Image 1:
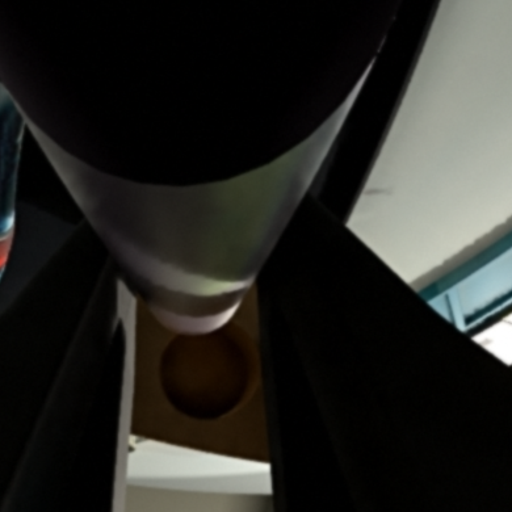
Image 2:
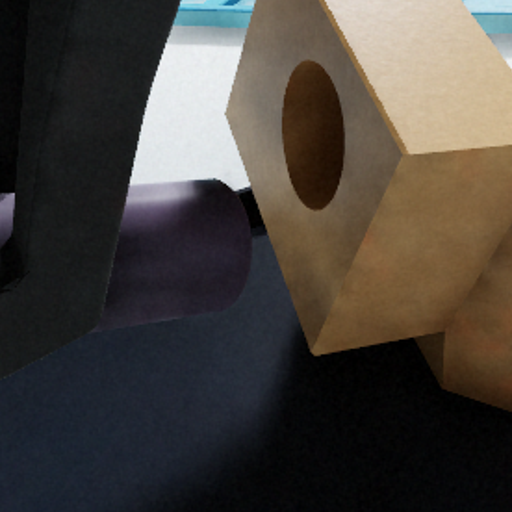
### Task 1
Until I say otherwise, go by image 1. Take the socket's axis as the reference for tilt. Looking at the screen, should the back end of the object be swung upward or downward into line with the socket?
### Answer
upward

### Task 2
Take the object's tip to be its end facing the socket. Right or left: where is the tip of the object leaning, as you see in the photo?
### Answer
right

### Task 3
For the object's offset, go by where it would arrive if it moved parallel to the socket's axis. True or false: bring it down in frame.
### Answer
True

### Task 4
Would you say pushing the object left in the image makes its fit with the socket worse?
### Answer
Yes

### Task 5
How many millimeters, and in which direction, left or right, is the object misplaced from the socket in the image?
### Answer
5 mm, left
